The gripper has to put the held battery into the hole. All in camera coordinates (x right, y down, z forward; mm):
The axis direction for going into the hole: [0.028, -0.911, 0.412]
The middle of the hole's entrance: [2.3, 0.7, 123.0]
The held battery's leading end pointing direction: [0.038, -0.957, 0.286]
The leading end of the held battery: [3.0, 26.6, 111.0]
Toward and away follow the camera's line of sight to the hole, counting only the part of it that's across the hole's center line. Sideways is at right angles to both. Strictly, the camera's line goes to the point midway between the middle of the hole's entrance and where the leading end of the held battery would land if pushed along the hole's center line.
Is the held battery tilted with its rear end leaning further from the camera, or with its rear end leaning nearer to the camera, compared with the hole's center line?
Further

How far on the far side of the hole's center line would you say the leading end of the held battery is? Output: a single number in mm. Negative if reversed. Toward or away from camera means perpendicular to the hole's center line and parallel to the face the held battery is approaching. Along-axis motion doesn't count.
0

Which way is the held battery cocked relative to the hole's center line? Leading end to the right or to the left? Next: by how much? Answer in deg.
1 deg right

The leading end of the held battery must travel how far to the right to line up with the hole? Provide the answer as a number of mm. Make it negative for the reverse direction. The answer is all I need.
-2
